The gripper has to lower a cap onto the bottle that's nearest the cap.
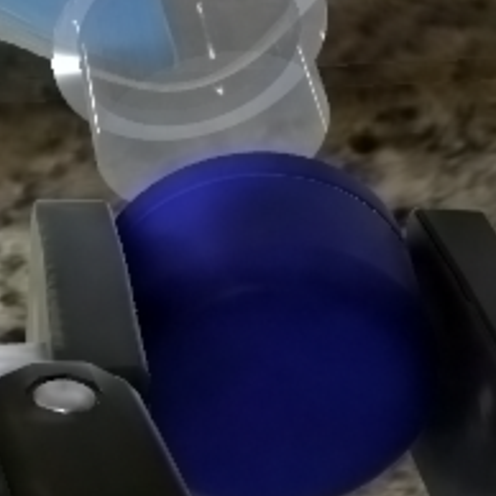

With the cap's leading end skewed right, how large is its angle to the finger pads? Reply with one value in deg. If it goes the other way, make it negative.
0.5
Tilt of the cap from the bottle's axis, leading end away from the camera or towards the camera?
Away
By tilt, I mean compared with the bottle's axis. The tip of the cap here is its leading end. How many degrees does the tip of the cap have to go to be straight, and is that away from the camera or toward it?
17.8°, toward the camera
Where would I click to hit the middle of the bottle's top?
[211, 136]
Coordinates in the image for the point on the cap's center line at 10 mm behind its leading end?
[261, 345]
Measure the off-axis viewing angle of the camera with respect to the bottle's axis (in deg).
49.8
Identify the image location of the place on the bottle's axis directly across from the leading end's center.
[249, 282]
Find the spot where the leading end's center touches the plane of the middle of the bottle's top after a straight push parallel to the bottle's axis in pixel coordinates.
[210, 136]
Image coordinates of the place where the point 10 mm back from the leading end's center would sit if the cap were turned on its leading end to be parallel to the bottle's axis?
[269, 366]
